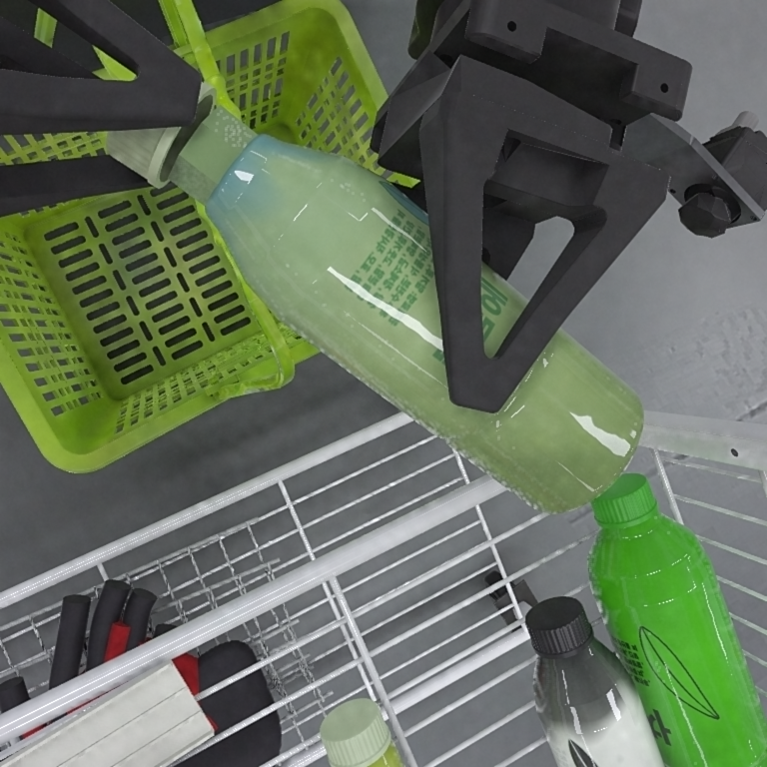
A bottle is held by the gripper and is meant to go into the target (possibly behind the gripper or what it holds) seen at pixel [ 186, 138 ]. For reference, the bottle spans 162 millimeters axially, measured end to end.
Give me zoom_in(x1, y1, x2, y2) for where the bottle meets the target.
zoom_in(70, 0, 530, 460)
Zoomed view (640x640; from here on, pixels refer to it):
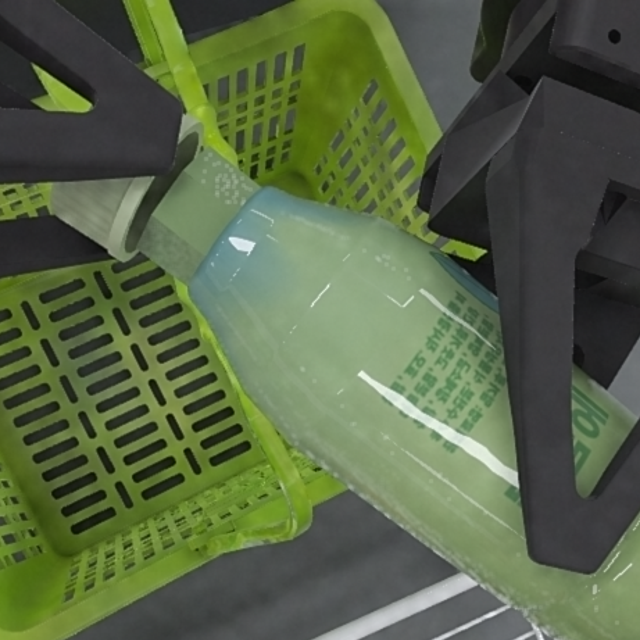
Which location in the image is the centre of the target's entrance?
(161, 193)
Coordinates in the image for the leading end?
(174, 199)
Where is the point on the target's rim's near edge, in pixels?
(149, 185)
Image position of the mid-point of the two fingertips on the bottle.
(515, 558)
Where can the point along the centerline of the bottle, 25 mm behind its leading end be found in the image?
(275, 278)
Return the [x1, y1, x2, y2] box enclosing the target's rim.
[123, 130, 197, 252]
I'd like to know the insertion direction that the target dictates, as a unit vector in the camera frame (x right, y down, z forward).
[-0.83, -0.51, -0.24]
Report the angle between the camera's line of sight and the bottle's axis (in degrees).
81.8
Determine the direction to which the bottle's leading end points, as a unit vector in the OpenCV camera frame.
[-0.77, -0.58, -0.26]
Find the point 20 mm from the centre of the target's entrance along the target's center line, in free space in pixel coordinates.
(247, 250)
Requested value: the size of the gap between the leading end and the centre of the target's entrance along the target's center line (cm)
0.28
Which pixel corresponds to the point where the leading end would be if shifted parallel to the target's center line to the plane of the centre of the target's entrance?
(162, 191)
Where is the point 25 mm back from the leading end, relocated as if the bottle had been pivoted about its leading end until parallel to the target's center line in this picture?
(280, 269)
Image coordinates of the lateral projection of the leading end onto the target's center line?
(173, 201)
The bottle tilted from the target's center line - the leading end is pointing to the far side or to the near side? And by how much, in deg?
1.1° to the near side
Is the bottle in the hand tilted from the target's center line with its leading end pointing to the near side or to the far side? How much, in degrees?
1.1° to the near side
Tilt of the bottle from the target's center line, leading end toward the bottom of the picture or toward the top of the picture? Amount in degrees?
4.9° up
